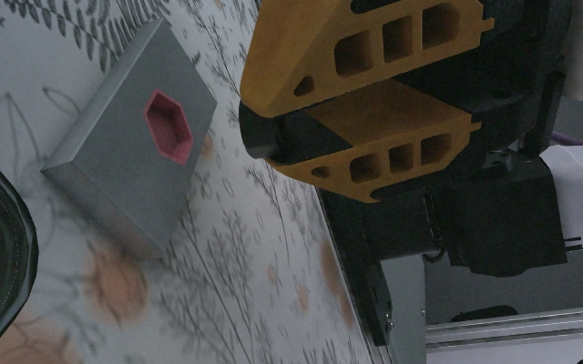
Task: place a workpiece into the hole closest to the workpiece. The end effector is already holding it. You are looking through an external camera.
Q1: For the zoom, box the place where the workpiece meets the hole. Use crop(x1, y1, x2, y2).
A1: crop(60, 0, 350, 290)
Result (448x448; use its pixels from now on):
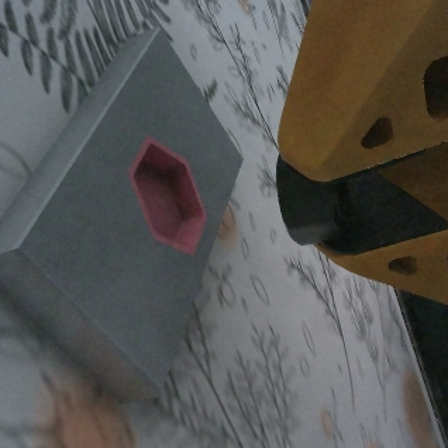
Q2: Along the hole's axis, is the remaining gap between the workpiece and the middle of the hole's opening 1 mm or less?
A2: no
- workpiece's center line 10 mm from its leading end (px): [339, 189]
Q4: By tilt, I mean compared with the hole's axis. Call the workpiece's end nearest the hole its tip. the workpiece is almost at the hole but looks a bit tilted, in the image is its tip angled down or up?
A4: its tip is angled up.
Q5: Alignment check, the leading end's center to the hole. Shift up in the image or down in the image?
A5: up
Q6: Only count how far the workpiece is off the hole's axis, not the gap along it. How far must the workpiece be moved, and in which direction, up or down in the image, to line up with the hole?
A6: 7 mm up
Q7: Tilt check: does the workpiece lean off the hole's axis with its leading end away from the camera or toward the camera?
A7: toward
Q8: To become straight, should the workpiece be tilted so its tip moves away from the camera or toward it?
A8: It should be tilted so its tip moves away from the camera.
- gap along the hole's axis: 33 mm
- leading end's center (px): [289, 196]
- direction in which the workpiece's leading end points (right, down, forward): [-0.98, 0.12, 0.16]
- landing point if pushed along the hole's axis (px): [148, 238]
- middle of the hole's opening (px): [170, 196]
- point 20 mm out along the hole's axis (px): [247, 172]
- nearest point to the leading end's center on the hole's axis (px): [302, 154]
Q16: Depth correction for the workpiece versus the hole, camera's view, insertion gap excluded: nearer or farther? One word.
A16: farther
